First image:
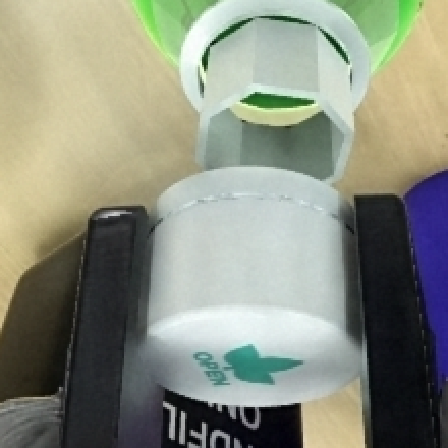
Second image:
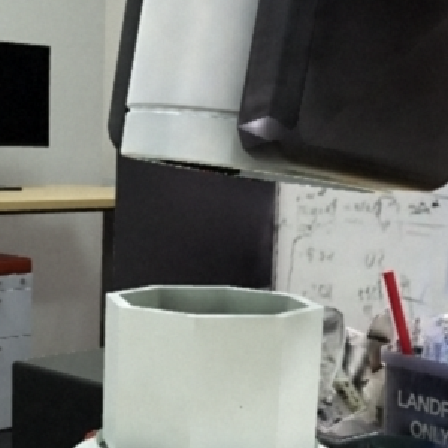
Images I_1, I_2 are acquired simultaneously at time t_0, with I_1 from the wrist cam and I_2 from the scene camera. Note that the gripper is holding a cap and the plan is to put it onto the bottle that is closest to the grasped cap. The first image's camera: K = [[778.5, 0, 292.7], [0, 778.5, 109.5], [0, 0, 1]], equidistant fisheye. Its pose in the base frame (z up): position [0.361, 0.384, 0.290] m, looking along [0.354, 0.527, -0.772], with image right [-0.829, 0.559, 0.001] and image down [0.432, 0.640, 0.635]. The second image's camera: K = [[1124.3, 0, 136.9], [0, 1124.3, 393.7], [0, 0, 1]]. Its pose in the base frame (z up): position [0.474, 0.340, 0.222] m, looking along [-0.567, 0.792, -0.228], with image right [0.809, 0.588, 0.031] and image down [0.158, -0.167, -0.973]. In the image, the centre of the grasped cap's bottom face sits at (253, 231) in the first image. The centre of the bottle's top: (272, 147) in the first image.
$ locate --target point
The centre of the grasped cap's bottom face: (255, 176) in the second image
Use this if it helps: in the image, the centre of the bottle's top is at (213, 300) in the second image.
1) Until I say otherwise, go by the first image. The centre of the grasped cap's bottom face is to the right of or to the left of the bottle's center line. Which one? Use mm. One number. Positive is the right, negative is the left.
-2.3

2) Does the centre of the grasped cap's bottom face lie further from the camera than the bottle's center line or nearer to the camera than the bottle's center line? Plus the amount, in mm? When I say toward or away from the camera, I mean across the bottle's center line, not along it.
further, 3.4 mm

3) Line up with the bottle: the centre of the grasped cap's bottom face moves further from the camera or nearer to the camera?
nearer

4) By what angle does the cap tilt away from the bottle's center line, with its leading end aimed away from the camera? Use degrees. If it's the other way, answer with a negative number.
-7

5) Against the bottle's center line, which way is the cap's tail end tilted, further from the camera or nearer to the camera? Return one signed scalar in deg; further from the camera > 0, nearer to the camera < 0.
+7
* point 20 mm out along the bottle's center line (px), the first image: (270, 249)
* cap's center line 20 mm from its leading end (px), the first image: (250, 361)
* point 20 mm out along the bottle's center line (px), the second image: (221, 117)
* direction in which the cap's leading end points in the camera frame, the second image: [-0.15, 0.97, 0.17]
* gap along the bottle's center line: 13.9 mm
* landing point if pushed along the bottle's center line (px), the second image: (248, 302)
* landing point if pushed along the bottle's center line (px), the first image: (257, 163)
